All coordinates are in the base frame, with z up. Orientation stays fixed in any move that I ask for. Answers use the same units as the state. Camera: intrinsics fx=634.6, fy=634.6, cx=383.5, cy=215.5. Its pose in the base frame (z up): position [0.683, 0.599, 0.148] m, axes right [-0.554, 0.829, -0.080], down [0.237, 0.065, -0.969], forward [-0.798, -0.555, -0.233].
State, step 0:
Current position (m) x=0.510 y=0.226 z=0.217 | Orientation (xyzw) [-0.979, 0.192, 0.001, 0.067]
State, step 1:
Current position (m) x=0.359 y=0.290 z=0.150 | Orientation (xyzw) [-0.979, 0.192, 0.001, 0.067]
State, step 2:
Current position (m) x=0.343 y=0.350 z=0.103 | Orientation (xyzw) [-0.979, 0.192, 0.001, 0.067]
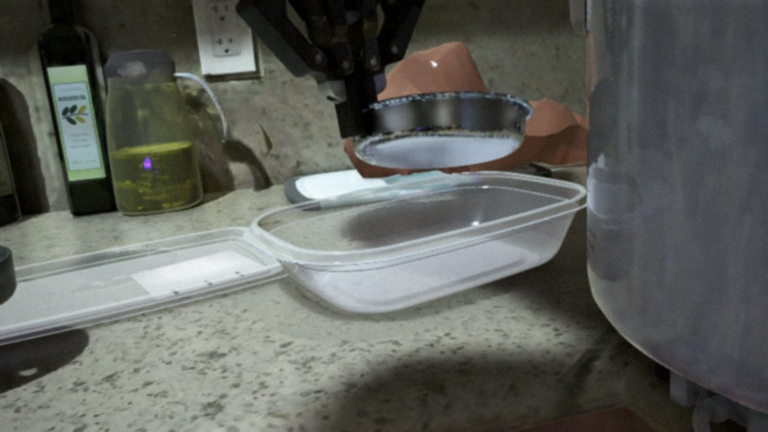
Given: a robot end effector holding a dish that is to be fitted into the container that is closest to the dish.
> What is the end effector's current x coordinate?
0.343
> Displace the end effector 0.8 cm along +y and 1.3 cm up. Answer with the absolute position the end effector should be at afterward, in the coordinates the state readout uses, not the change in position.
x=0.343 y=0.358 z=0.116
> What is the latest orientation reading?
[-0.979, 0.192, 0.001, 0.067]
